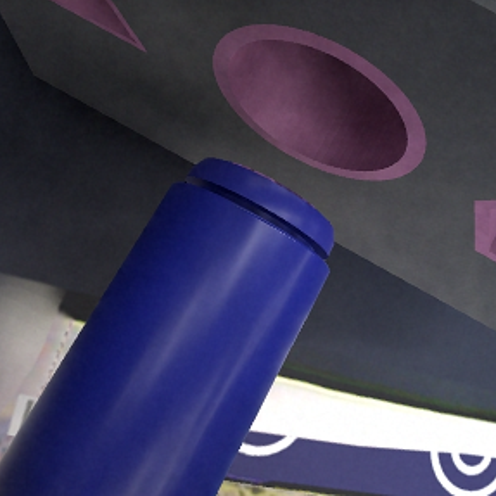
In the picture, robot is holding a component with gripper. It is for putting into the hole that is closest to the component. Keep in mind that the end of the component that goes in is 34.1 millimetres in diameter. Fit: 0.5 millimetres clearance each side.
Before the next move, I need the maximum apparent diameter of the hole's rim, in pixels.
198
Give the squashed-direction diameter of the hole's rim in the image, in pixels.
101
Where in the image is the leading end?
[269, 194]
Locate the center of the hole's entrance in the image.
[312, 113]
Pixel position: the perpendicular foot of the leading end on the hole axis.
[272, 183]
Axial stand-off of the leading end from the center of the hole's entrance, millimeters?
15.4 mm
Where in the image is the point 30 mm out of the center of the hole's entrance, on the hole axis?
[231, 255]
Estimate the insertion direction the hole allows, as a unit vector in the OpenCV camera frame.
[0.49, -0.85, 0.22]
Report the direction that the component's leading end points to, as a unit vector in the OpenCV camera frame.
[0.49, -0.87, 0.08]
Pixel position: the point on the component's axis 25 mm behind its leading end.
[201, 314]
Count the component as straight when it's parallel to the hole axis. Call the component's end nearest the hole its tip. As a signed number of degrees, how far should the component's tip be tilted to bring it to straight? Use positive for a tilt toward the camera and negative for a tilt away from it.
-8°
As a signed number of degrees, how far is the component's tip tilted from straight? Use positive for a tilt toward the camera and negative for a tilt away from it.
+8°
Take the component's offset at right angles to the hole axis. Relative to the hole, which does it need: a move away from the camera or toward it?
toward
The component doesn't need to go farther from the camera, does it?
No, it doesn't.
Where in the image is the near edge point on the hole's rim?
[342, 60]
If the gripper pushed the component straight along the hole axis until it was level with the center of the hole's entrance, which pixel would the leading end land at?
[307, 126]
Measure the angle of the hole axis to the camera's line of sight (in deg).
61
